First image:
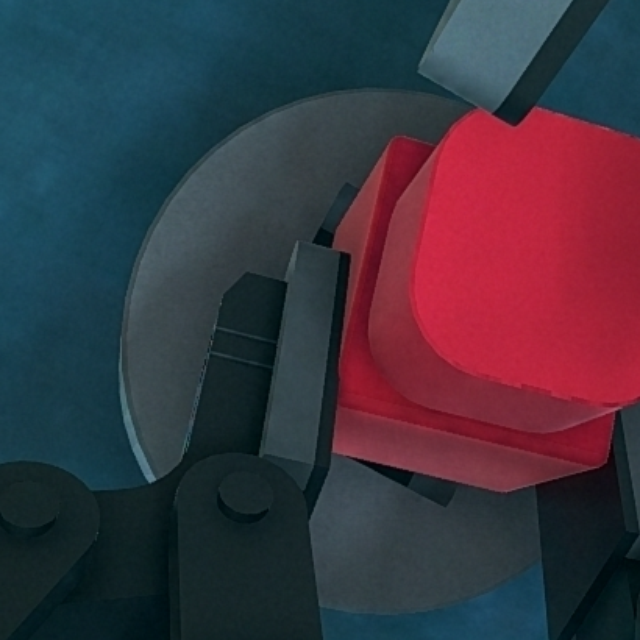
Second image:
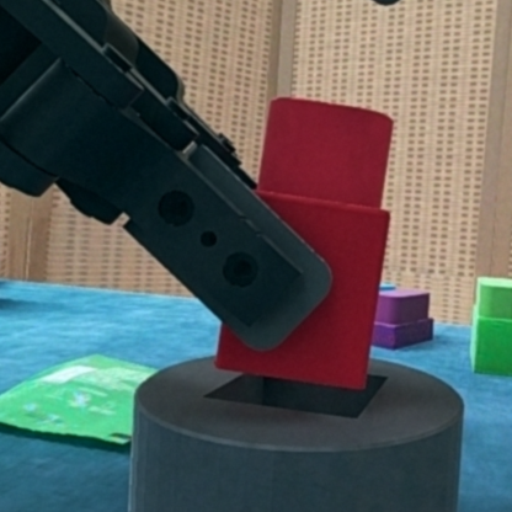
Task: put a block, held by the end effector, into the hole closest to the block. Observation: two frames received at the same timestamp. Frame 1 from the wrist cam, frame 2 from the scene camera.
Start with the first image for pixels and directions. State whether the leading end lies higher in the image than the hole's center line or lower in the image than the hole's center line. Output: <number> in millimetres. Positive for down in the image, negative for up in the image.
+2.4
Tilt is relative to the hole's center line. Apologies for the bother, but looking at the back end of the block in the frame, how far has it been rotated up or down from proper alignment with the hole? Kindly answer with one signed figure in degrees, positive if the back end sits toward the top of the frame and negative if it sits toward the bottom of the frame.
+5.3°
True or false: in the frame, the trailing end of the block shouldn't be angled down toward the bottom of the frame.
False
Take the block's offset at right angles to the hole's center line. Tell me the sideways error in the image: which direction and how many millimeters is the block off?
Right, 2.5 mm
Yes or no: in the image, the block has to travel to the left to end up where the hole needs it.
Yes
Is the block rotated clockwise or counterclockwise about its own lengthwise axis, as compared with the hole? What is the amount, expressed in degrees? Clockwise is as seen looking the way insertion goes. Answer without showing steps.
counterclockwise, 14.1 deg
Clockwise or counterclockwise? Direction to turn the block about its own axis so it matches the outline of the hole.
clockwise
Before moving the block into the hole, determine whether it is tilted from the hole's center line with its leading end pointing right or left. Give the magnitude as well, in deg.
right, 0.1 deg
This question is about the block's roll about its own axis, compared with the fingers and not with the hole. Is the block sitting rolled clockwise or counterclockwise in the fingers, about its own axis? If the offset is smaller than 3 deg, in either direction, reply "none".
none
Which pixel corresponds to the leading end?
(423, 357)
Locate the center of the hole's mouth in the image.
(395, 343)
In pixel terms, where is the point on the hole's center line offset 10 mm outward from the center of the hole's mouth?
(411, 336)
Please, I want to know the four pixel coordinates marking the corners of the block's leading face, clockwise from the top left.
(337, 222), (548, 279), (509, 494), (285, 442)
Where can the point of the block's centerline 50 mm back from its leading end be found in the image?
(536, 270)
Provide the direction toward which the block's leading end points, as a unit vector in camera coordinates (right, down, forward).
[-0.27, 0.22, 0.94]
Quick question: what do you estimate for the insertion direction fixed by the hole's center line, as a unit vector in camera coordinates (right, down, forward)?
[-0.27, 0.13, 0.95]
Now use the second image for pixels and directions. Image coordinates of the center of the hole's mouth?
(303, 386)
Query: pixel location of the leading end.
(296, 362)
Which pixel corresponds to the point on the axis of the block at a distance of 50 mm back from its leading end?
(328, 149)
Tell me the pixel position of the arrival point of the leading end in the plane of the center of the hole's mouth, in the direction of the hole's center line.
(294, 389)
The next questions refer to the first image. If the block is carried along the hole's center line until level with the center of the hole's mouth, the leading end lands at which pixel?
(412, 361)
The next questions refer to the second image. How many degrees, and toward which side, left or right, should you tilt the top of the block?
5.2 degrees, left
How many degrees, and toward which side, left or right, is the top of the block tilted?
5.2 degrees, right
